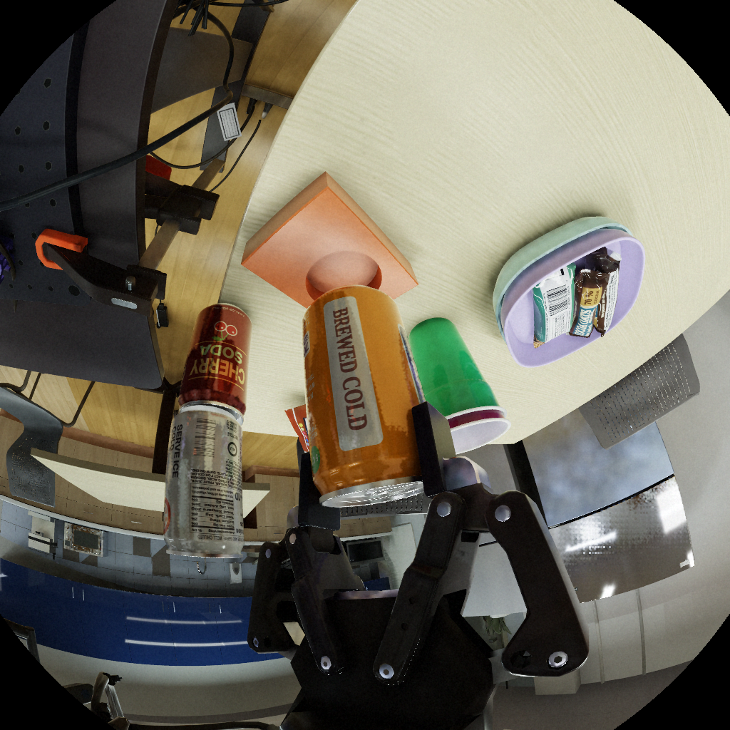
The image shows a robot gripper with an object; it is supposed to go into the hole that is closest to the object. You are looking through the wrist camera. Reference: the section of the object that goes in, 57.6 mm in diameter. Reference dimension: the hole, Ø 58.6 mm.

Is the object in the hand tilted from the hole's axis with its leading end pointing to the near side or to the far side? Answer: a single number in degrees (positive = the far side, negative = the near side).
-1.4
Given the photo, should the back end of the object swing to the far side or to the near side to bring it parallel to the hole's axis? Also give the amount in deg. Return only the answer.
near side, 1.4°
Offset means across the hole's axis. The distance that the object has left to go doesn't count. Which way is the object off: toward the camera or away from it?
Toward the camera, 20.8 mm.
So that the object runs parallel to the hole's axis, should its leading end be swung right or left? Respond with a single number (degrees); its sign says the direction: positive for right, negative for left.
0.8
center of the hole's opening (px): (344, 282)
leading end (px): (349, 312)
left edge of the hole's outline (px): (306, 288)
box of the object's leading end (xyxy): [309, 283, 387, 337]
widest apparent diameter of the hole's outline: 77 px
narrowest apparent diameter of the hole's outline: 58 px
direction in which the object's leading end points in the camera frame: [-0.16, -0.84, 0.53]
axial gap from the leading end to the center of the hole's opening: 52.5 mm
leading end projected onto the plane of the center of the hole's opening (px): (341, 260)
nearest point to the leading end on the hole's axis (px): (352, 334)
